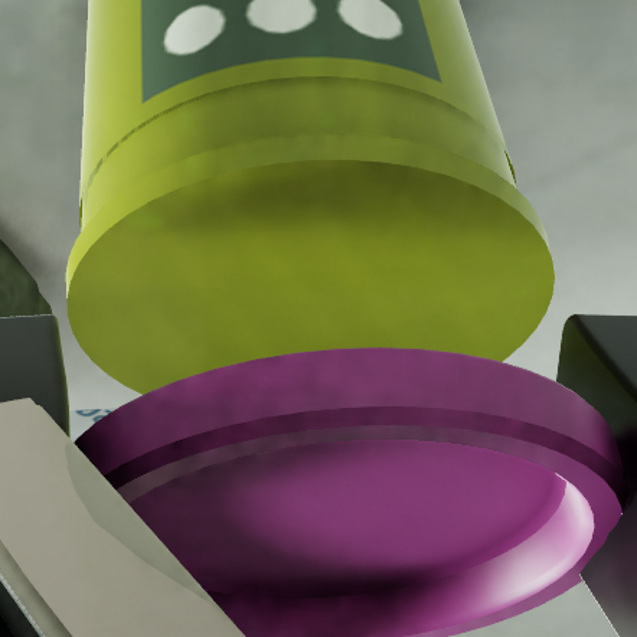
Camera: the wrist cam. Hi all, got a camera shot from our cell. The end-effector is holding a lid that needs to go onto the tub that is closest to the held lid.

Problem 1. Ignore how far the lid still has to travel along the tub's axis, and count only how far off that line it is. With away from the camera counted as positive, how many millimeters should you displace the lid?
2 mm
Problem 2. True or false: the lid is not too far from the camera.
True
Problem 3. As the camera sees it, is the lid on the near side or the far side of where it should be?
the near side
